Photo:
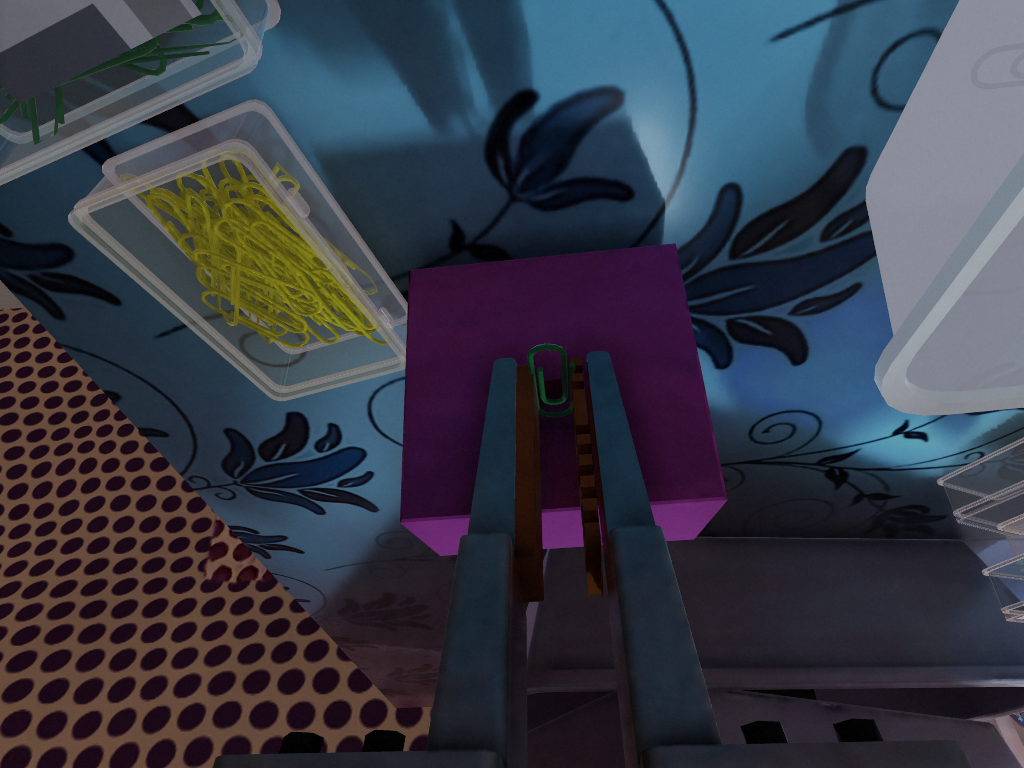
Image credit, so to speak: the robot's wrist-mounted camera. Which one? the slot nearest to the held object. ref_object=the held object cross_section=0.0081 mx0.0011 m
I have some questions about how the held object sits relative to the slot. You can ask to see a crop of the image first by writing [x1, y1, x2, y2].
[490, 300, 640, 450]
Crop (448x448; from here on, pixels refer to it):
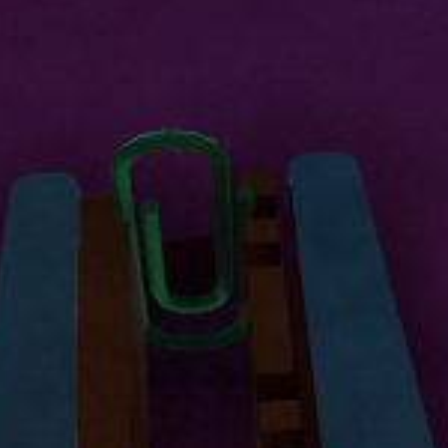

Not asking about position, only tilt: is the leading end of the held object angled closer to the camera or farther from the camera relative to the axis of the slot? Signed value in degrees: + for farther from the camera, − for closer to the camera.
-1

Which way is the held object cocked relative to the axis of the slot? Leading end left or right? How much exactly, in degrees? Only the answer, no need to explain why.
1° left

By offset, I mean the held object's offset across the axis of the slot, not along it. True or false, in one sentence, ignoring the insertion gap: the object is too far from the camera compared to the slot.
False, it is not too far from the camera.

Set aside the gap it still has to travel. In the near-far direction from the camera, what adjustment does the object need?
Move it farther from the camera.

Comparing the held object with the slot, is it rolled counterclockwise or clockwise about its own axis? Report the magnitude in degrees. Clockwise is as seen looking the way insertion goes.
2° clockwise

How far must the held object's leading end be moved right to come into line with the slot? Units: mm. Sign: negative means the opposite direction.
-2.2

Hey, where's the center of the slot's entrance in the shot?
(155, 275)

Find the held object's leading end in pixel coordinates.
(195, 346)

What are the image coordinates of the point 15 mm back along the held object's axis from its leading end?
(188, 250)

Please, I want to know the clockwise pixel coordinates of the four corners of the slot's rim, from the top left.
(66, 249), (239, 234), (245, 303), (69, 317)

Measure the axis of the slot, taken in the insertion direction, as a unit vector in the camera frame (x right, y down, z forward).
[0.10, 0.43, 0.90]

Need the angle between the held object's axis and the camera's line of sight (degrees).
23

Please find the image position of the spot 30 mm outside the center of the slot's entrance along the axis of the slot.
(123, 53)

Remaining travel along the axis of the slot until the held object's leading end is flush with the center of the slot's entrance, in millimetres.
1.4 mm

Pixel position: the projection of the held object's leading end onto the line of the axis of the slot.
(153, 267)

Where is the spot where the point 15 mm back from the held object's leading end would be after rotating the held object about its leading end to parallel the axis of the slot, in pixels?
(186, 253)

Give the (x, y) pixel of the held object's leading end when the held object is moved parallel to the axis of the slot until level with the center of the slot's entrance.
(196, 353)
